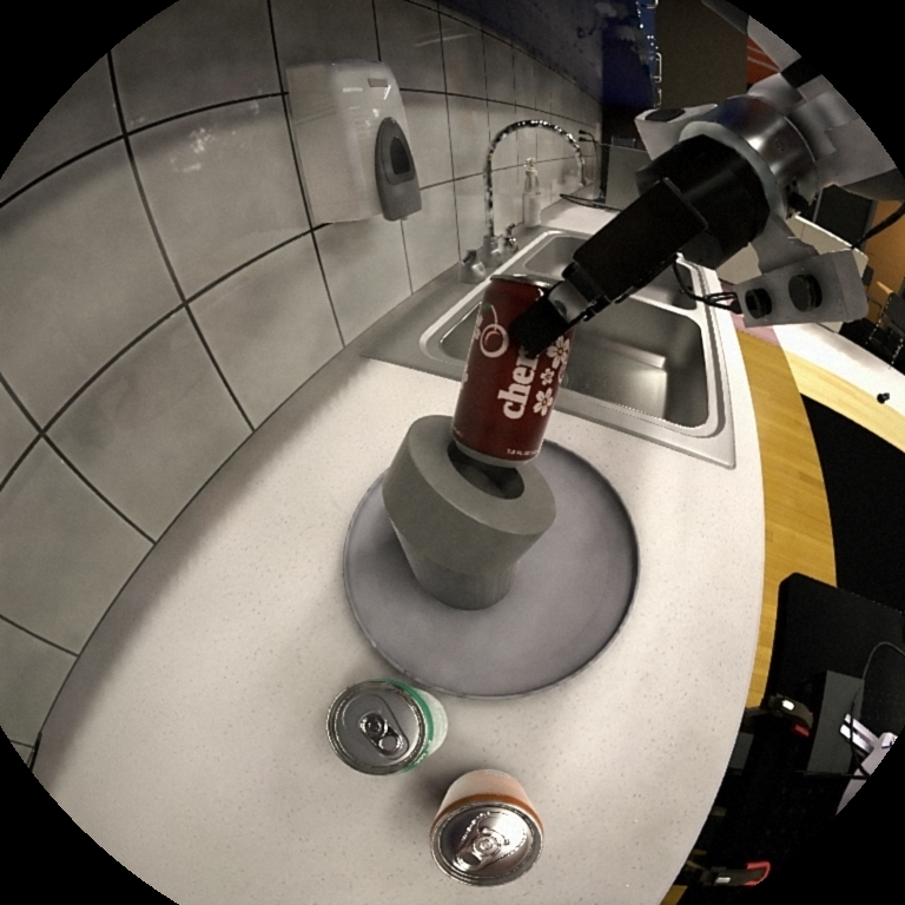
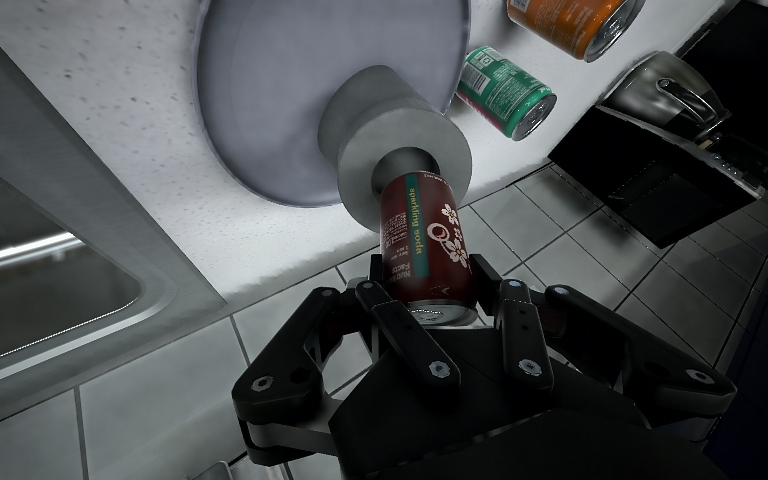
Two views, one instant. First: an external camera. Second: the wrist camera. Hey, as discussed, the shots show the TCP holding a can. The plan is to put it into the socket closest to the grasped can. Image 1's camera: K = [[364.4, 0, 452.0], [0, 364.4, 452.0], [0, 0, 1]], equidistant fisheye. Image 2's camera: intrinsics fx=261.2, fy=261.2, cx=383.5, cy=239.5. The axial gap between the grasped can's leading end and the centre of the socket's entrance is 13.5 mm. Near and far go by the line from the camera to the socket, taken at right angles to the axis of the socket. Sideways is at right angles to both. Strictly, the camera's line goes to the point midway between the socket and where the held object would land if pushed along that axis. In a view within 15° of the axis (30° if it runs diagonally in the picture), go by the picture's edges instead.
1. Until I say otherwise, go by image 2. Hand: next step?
Swing the can's back end 12° to the right and 13° nearer to the camera, pivoting on its leading end. Move the can 3.6 mm to the left and 5.1 mm nearer to the camera. Then slide it straight in.
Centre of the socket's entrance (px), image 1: [486, 466]
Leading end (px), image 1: [491, 451]
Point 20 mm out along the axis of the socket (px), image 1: [502, 443]
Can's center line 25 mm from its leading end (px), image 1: [502, 414]
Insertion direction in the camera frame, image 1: [-0.46, 0.75, 0.48]
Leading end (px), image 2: [415, 192]
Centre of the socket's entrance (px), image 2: [405, 182]
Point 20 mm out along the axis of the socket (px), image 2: [410, 193]
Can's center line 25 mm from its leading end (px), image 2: [417, 216]
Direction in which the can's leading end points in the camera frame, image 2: [-0.01, -0.82, 0.58]
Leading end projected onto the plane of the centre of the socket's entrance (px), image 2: [411, 185]
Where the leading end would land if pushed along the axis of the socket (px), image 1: [480, 467]

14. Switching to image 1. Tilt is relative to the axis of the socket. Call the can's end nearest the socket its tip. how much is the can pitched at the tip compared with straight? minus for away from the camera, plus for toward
+5°
